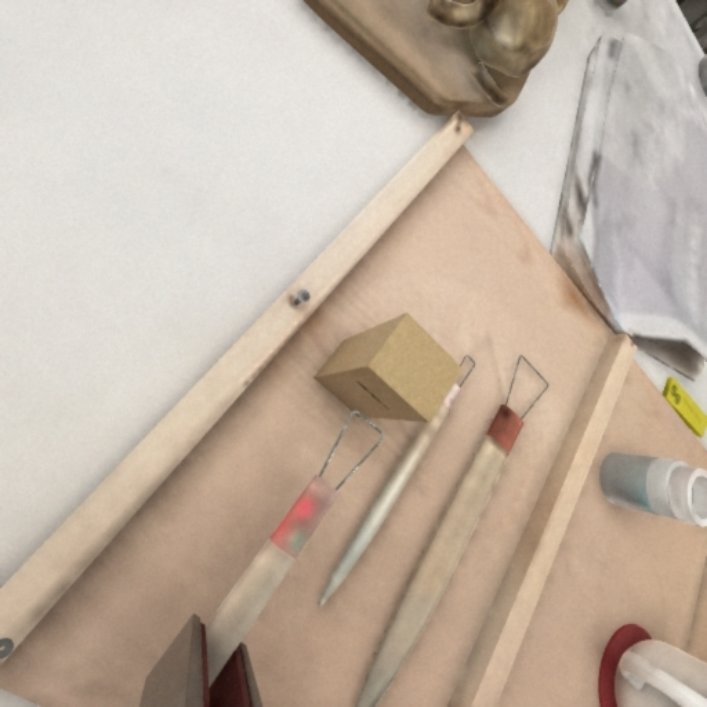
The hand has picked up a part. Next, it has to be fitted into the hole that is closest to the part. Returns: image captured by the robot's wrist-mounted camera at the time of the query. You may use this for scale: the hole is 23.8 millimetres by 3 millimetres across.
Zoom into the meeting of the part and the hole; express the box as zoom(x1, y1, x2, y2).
zoom(200, 310, 500, 610)
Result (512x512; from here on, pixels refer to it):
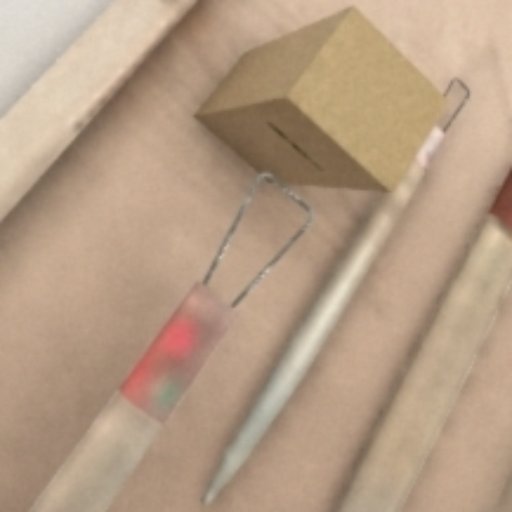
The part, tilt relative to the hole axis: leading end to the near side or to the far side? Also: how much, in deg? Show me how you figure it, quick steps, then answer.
If it were straight, the part would be seen about 76° from end-on
It's seen about 77° from end-on
Its rear end leans 77 - 76 = 1° to the far side, so its leading end points to the near side
Answer: 1° to the near side
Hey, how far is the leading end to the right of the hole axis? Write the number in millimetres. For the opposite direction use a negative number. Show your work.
Leading end at (290, 191), hole at (295, 147)
Gap along the axis ≈ 13.8 mm
Pushed straight in, it lands at (316, 153)
Its miss has a component of 20.8 px right
Scale that way ≈ 3.34 px/mm
Offset = 20.8 / 3.34 = 6.2 mm
Answer: 6.2
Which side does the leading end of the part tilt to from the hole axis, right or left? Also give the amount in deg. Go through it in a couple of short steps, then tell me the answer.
Leading end at (290, 191)
50 mm back along its center line: (183, 346)
If it were straight, that would be at (184, 347)
The difference has a component of 1.3 px left
At about 3.9 px/mm, that's 1.3 / 3.9 = 0.3 mm
Its rear end leans asin(0.3 / 50) = 0° that way
Answer: 0°
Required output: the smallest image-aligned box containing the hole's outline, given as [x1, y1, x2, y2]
[265, 122, 325, 171]
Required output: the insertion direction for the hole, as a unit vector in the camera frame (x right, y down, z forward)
[0.57, -0.74, 0.36]
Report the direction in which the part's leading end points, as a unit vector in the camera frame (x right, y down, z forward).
[0.58, -0.74, 0.34]
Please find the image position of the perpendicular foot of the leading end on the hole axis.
(270, 183)
